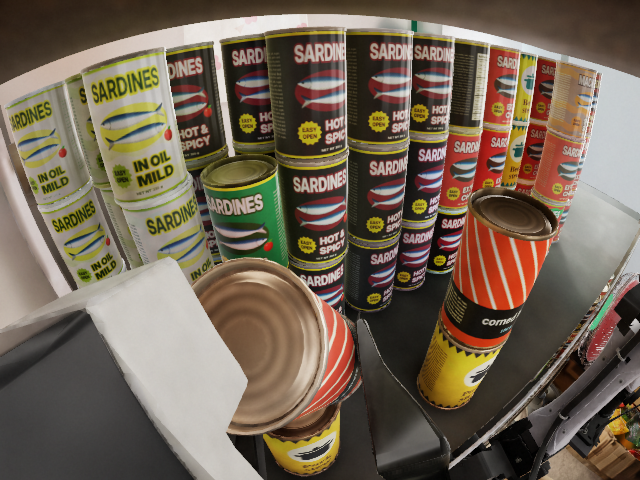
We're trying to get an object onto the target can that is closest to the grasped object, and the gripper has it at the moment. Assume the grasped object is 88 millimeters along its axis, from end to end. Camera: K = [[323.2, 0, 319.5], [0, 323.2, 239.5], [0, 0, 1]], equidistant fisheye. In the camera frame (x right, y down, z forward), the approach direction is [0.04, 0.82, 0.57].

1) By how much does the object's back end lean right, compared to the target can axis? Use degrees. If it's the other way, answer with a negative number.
-18

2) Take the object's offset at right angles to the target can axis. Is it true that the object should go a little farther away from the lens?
No

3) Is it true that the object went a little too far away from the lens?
Yes

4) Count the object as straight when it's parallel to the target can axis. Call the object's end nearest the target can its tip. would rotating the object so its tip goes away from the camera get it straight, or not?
no

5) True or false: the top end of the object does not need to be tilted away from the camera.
False

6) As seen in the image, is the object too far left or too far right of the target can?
Too far right

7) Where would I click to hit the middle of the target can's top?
(293,395)

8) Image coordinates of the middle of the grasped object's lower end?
(318,358)

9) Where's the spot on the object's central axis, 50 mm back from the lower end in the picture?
(284,352)

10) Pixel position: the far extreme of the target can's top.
(288,357)

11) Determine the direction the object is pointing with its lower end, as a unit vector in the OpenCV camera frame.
[0.27, 0.38, 0.89]

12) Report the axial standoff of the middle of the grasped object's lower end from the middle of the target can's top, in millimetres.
19 mm

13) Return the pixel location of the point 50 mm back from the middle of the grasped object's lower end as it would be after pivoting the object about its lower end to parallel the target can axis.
(313,291)

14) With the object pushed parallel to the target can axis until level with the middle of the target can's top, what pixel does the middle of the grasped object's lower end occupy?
(320,376)

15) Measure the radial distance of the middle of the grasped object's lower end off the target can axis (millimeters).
20 mm
